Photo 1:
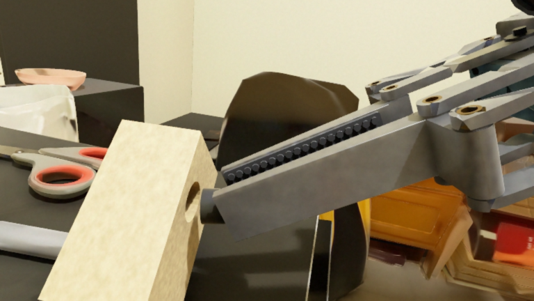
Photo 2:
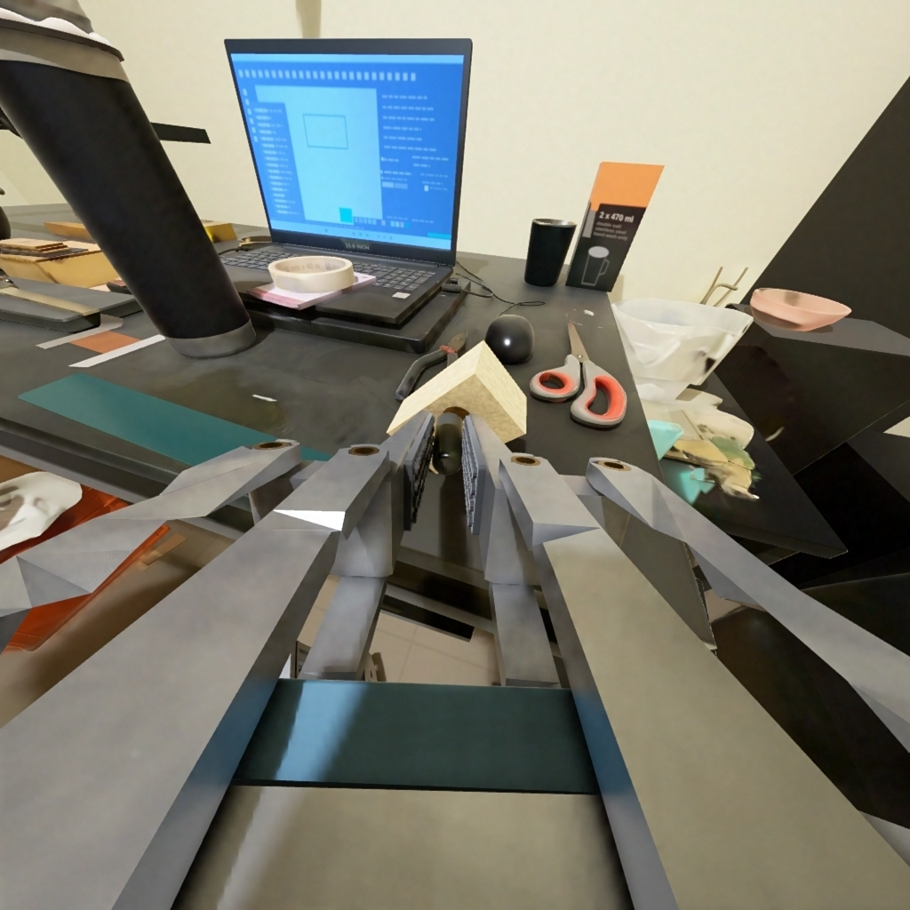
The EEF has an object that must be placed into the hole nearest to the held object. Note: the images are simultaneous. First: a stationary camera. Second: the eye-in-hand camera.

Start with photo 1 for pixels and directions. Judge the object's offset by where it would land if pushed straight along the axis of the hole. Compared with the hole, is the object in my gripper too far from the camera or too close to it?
It's too close to the camera.
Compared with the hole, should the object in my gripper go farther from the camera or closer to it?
It should go farther from the camera.
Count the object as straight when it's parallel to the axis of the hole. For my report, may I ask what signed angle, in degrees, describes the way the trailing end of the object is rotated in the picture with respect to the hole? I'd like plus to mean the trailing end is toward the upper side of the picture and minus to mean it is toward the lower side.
+9°
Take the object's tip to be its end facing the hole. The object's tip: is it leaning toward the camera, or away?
toward
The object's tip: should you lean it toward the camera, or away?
away
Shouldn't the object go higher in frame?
Yes
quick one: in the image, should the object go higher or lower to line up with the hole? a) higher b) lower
a
